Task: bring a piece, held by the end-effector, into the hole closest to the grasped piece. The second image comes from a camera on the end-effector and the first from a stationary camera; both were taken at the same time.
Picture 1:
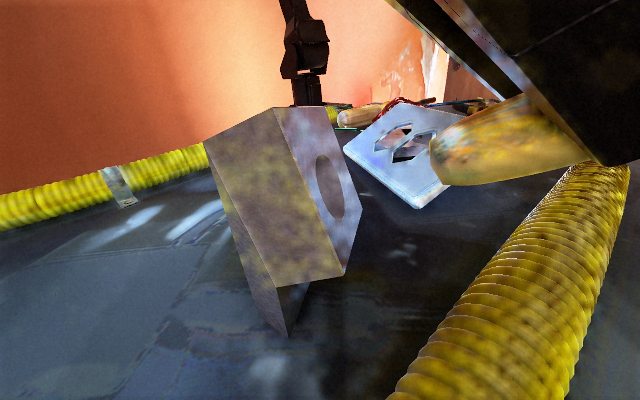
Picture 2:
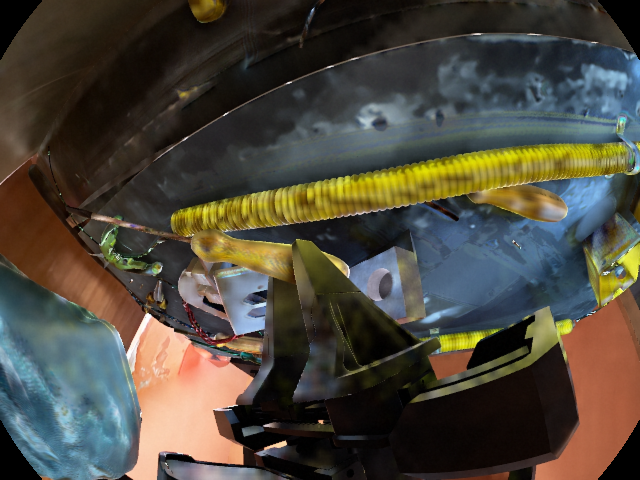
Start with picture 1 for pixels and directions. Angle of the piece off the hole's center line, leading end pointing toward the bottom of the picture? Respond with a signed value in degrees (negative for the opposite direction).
+0.6
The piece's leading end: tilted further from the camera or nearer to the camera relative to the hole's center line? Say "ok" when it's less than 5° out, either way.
ok
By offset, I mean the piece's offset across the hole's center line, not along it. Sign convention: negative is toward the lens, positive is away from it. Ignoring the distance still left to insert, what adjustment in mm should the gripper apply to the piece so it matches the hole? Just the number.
-2.3
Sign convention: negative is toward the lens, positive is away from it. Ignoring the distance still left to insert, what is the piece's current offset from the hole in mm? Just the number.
2.3
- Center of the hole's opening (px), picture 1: x=331, y=186
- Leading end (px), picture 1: x=430, y=164
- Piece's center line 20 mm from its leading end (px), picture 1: x=513, y=138
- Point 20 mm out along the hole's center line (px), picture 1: x=394, y=166
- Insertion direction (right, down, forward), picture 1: [-0.89, 0.27, 0.36]
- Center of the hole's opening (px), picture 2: x=379, y=284
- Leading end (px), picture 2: x=344, y=274
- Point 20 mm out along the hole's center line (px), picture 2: x=357, y=280
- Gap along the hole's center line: 29.2 mm
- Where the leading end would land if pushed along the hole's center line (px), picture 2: x=376, y=280
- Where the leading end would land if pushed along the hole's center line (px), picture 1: x=336, y=193
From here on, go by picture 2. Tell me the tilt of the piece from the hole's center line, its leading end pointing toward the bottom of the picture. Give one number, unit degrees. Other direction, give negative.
-0.6
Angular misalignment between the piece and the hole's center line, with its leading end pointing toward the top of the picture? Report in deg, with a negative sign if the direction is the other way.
+0.6
